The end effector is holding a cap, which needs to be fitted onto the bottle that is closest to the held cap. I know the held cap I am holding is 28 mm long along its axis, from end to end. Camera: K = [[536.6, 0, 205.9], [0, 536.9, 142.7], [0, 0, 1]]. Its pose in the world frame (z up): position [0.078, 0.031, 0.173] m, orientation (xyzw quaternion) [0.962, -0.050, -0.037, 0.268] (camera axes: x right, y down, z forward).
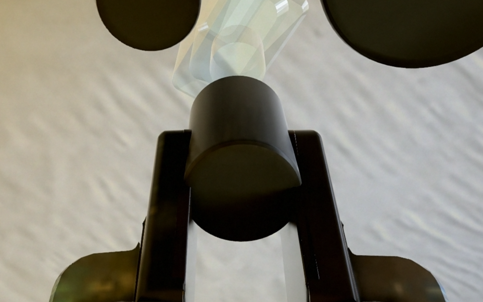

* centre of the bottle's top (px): (237, 68)
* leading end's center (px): (236, 119)
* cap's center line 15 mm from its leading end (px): (239, 156)
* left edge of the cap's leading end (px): (189, 120)
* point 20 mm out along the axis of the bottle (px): (238, 110)
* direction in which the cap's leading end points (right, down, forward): [0.02, -0.48, 0.88]
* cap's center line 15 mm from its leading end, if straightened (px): (237, 159)
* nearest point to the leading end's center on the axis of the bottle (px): (237, 98)
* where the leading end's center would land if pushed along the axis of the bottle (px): (236, 88)
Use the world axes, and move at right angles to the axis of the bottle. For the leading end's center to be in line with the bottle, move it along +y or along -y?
+y
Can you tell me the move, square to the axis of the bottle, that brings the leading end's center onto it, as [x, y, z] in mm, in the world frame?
[0.6, 4.7, 0.0]
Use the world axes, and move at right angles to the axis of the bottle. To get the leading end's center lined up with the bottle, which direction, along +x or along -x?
+x
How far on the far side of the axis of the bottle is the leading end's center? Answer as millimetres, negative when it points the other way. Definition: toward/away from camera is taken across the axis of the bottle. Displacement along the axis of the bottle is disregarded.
5
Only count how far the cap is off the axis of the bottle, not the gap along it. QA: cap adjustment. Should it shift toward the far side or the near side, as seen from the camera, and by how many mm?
Near side, 5 mm
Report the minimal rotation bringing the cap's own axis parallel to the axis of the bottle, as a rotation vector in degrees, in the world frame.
[2, -2, 0]
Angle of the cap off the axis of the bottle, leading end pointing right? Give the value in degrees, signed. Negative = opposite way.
-1.6
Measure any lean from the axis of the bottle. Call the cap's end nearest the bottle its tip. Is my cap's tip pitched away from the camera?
Yes.
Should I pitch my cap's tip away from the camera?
No.
